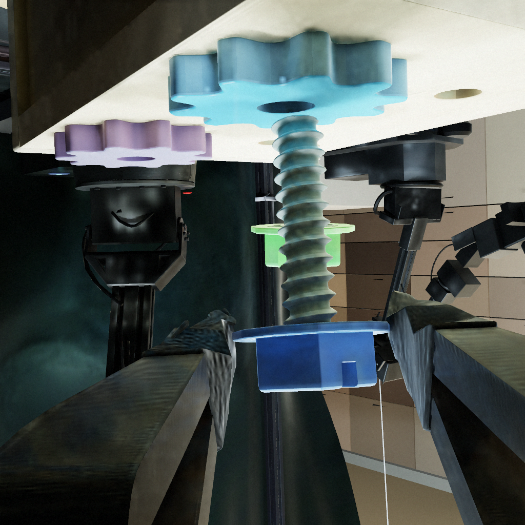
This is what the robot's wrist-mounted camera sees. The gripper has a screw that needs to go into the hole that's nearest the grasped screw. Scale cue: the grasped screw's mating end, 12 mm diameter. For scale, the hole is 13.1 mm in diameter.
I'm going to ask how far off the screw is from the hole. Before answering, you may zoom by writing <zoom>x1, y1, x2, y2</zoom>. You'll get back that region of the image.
<zoom>140, 50, 380, 290</zoom>
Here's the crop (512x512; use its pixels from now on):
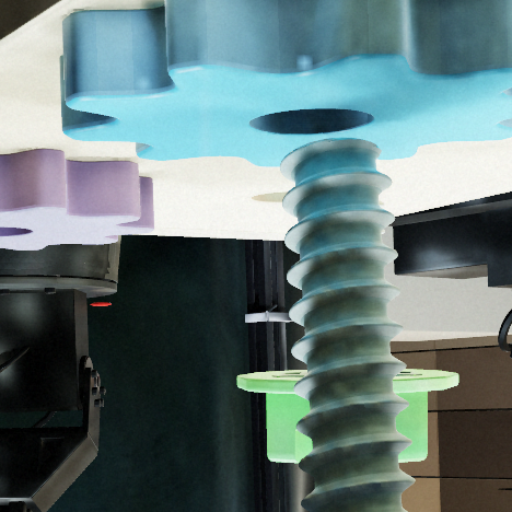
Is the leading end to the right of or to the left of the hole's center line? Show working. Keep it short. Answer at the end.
Leading end at [329, 152], hole at [311, 122]
Gap along the axis ≈ 3.3 mm
Pushed straight in, it lands at [328, 121]
Its miss has a component of 17.3 px to the right
Scale that way ≈ 9.39 px/mm
Offset = 17.3 / 9.39 = 1.8 mm
So: Right
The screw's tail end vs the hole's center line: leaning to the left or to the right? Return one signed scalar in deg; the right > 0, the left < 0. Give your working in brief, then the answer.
Leading end at [329, 152]
30 mm back along its center line: [348, 428]
If it were straight, that would be at [338, 433]
The difference has a component of 9.5 px to the right
At about 9.52 px/mm, that's 9.5 / 9.52 = 1.0 mm
Its tail end leans asin(1.0 / 30) = 2° that way, so its leading end points to the left
So: +2
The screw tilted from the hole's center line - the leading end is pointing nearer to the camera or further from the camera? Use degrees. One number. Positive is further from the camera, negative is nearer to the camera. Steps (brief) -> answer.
If it were straight, the screw would be seen about 80° from end-on
It's seen about 68° from end-on
Its tail end leans 80 - 68 = 12° nearer to the camera, so its leading end points further from the camera
So: +12
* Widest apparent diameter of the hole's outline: 124 px
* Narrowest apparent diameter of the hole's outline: 26 px
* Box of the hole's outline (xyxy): [249, 109, 373, 135]
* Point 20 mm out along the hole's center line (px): [317, 310]
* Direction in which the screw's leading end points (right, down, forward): [-0.06, -0.99, 0.16]
